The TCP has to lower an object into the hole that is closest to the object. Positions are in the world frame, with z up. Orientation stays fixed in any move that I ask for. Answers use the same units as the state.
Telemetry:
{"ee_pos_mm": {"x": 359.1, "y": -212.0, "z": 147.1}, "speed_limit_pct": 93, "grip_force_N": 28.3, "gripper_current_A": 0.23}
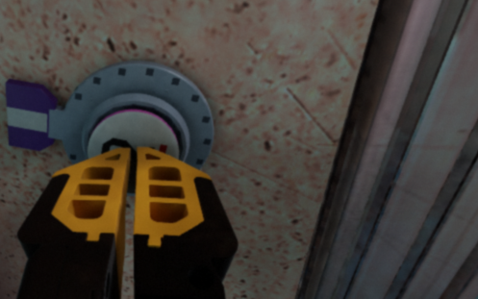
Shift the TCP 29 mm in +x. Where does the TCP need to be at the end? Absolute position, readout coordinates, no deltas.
{"x": 388.1, "y": -212.0, "z": 147.1}

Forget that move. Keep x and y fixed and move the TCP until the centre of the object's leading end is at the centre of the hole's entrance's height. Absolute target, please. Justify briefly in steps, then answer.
Now at {"x": 359.1, "y": -212.0, "z": 147.1}
Move by {"x": 0.0, "y": 0.0, "z": -3.9}
x: 359.1 + 0.0 = 359.1
y: -212.0 + 0.0 = -212.0
z: 147.1 - 3.9 = 143.2
Answer: {"x": 359.1, "y": -212.0, "z": 143.2}
